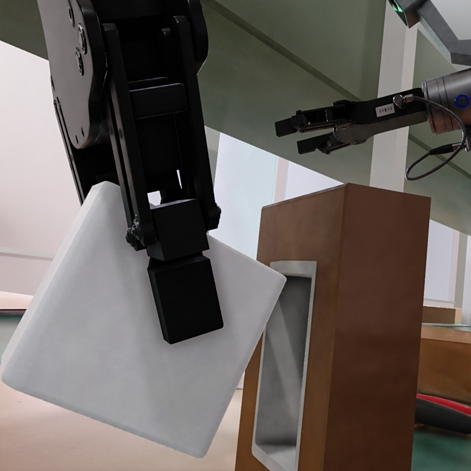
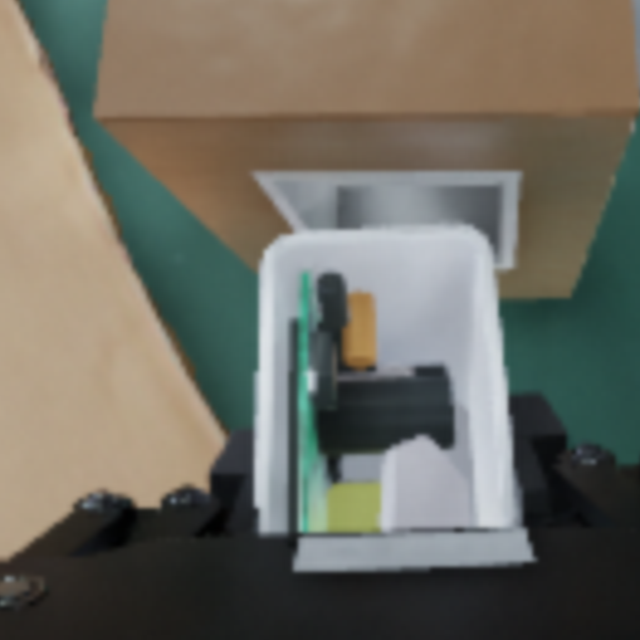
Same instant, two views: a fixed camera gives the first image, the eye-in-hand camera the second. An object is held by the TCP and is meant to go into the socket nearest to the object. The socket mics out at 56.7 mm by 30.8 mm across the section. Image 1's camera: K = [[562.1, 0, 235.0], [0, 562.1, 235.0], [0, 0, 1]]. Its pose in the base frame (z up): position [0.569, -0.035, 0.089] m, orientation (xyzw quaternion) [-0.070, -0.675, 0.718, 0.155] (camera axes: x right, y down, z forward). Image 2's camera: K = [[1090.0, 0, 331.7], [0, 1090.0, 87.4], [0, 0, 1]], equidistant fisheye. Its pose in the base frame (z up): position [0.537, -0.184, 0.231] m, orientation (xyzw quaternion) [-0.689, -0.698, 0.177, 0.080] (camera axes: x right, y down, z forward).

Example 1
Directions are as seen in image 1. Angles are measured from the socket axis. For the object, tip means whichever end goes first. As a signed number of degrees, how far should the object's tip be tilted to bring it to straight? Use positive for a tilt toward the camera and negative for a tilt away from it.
+8.3°
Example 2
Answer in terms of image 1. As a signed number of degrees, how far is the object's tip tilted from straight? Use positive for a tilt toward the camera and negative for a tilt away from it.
-8.3°
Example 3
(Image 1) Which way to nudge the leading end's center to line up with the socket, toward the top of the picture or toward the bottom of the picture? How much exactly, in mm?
down, 1 mm
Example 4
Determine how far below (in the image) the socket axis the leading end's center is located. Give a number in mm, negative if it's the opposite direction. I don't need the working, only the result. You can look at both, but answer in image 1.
-1
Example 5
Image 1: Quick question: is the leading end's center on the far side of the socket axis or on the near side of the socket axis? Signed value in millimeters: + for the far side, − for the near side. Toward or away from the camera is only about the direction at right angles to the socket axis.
3
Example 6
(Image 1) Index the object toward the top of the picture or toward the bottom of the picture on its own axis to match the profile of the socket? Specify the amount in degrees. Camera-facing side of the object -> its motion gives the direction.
up, 3.1 degrees
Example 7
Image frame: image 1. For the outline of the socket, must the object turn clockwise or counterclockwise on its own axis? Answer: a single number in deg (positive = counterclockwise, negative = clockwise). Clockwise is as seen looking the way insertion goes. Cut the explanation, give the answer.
3.1
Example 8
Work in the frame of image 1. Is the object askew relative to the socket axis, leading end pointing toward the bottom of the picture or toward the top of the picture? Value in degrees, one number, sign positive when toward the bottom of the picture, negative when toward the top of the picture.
18.5
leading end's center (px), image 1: [232, 357]
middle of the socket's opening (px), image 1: [281, 364]
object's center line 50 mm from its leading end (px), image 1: [81, 288]
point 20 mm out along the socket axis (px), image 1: [219, 360]
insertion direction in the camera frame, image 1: [0.94, 0.13, 0.31]
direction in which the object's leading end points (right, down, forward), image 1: [0.82, 0.45, 0.35]
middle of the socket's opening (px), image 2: [404, 230]
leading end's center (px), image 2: [384, 326]
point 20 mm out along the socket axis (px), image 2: [401, 356]
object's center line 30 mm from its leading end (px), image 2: [391, 511]
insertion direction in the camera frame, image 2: [0.04, -0.93, 0.36]
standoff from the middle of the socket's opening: 15 mm
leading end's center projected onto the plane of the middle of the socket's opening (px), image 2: [387, 229]
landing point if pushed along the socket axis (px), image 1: [278, 360]
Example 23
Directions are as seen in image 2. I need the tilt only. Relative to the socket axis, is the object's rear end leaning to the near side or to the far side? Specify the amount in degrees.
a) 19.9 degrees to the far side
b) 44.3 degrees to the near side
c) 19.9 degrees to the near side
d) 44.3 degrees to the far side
c
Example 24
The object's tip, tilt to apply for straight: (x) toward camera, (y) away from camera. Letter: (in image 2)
x
